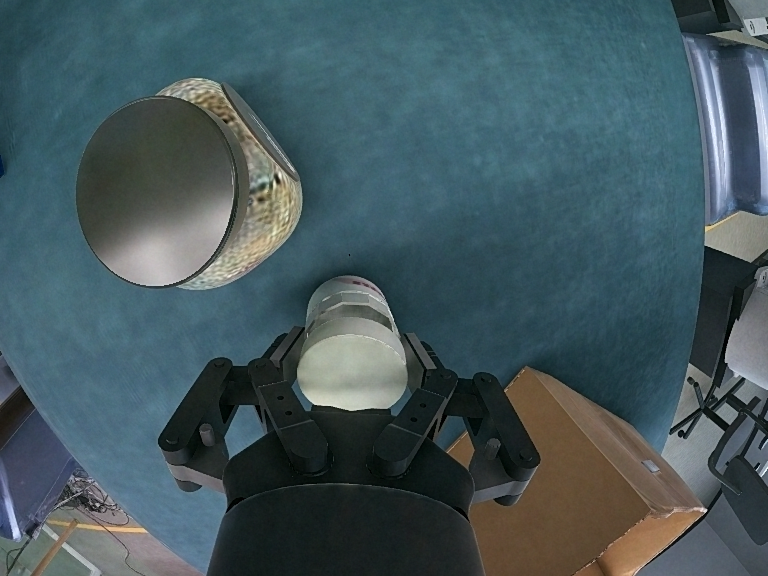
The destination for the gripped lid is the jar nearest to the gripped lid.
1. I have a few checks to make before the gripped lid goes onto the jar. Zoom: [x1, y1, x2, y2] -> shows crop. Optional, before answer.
[280, 270, 460, 450]
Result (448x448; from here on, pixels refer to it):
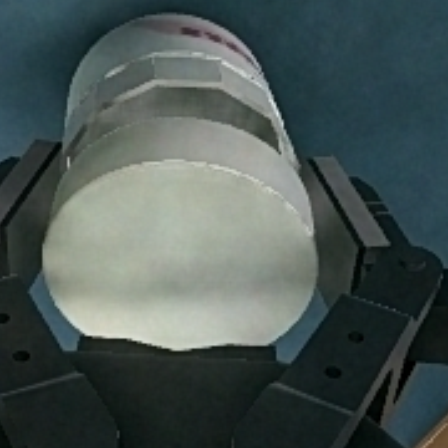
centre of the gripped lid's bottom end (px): (182, 224)
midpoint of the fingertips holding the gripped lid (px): (183, 181)
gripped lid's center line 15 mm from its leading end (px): (179, 273)
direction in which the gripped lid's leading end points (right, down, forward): [-0.04, -0.46, 0.89]
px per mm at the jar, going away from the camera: 4.1
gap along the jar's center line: 7 mm
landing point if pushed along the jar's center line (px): (179, 208)
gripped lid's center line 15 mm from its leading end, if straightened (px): (187, 264)

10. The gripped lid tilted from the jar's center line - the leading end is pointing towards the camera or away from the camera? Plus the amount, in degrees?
towards, 7 degrees

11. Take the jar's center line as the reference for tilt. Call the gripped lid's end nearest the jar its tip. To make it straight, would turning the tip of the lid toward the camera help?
No

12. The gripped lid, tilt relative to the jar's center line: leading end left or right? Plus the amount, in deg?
right, 7 degrees

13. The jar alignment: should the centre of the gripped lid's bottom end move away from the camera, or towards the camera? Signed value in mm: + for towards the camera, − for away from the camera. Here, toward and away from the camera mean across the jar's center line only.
+4

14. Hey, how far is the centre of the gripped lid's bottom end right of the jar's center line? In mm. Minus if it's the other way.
-1
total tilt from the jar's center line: 10 degrees
